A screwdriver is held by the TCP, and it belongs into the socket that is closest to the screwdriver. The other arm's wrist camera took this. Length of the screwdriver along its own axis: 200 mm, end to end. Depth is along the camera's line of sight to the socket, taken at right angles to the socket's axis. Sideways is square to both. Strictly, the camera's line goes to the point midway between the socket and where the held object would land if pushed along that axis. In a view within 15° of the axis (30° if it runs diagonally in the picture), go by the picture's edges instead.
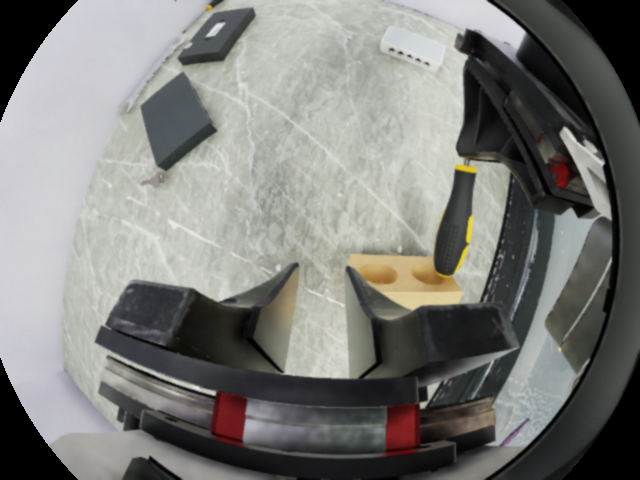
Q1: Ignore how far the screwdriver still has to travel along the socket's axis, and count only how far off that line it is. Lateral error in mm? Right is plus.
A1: 13.7 mm
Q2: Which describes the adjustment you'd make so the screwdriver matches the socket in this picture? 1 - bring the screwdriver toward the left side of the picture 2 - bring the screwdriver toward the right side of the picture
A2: 1
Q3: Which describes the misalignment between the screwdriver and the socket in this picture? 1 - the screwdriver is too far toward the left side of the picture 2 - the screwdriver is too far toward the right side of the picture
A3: 2
